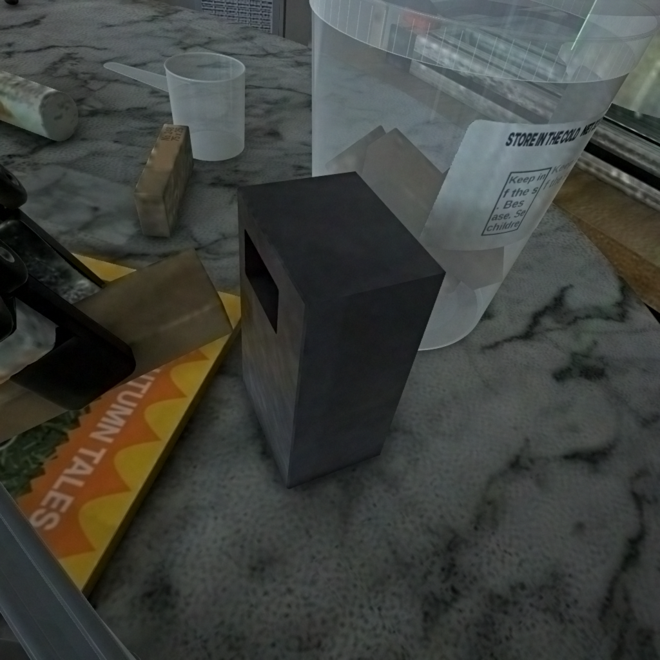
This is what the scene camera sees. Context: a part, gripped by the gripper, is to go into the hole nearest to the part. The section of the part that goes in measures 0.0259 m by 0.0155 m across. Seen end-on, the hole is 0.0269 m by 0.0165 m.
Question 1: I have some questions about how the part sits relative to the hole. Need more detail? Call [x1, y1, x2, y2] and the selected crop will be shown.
[30, 140, 280, 390]
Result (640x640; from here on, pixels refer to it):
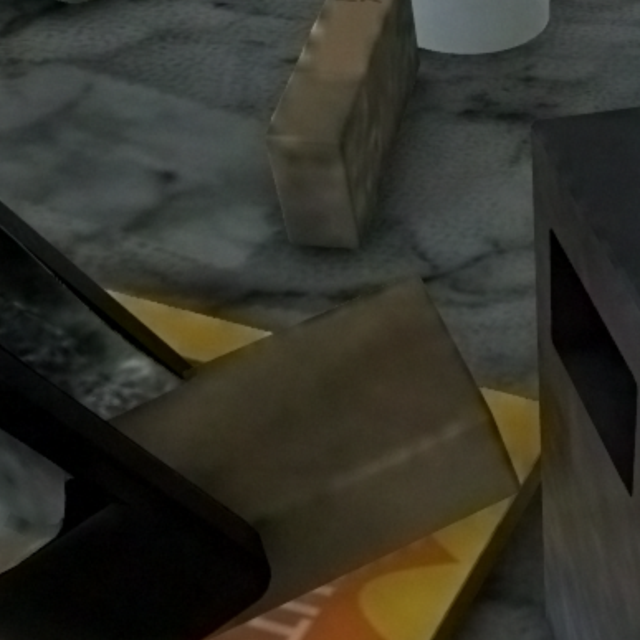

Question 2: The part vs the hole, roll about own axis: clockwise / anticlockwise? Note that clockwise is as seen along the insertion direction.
clockwise

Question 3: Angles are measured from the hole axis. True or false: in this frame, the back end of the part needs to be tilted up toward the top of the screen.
True

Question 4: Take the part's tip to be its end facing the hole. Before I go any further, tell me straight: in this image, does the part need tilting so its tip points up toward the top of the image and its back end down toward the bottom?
No

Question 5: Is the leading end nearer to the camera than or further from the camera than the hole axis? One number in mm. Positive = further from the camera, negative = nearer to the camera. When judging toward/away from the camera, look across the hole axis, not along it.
20.6

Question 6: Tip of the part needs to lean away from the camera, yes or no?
Yes

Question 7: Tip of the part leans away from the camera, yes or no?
No

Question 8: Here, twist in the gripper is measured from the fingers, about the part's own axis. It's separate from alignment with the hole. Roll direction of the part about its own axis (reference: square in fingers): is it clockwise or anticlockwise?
clockwise

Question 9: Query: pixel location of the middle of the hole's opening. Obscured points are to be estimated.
[590, 360]

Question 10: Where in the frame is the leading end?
[470, 380]

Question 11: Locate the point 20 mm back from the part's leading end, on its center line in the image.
[308, 451]

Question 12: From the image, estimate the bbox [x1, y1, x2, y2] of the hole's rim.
[549, 223, 638, 501]

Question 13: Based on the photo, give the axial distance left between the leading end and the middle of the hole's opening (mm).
9.3 mm

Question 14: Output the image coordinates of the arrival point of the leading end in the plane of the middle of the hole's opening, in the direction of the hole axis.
[546, 364]
